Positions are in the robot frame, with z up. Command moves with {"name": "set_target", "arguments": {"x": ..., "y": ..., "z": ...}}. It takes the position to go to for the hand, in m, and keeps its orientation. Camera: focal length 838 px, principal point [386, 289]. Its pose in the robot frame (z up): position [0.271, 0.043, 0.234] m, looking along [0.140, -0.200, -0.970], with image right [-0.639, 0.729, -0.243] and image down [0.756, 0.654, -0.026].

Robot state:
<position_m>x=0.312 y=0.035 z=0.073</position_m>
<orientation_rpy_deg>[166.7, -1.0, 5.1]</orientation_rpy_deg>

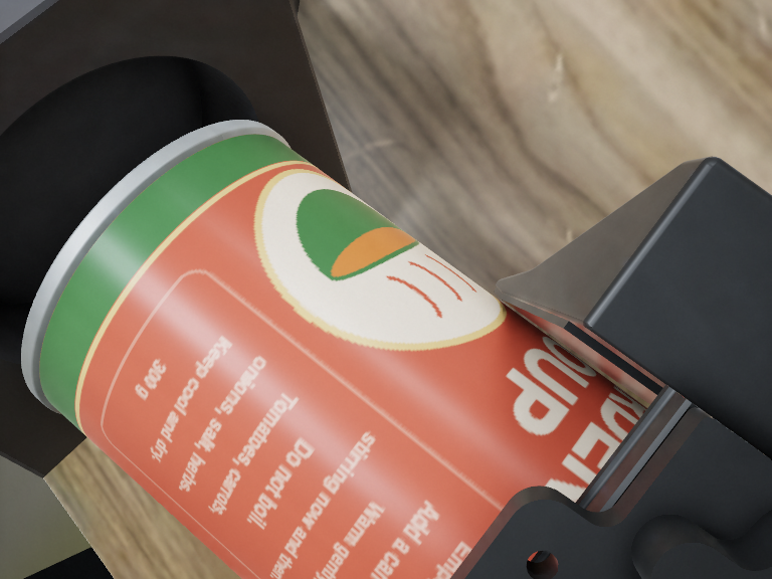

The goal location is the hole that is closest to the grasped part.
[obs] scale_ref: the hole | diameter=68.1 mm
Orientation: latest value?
[166.7, -1.0, 5.1]
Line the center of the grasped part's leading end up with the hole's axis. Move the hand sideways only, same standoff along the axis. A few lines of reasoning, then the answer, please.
Now at x=0.312 y=0.035 z=0.073
Move by x=-0.003 y=-0.002 z=0.007
x: 0.312 - 0.003 = 0.309
y: 0.035 - 0.002 = 0.033
z: 0.073 + 0.007 = 0.080
So: {"name": "set_target", "arguments": {"x": 0.309, "y": 0.033, "z": 0.080}}
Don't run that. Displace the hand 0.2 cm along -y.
{"name": "set_target", "arguments": {"x": 0.312, "y": 0.033, "z": 0.073}}
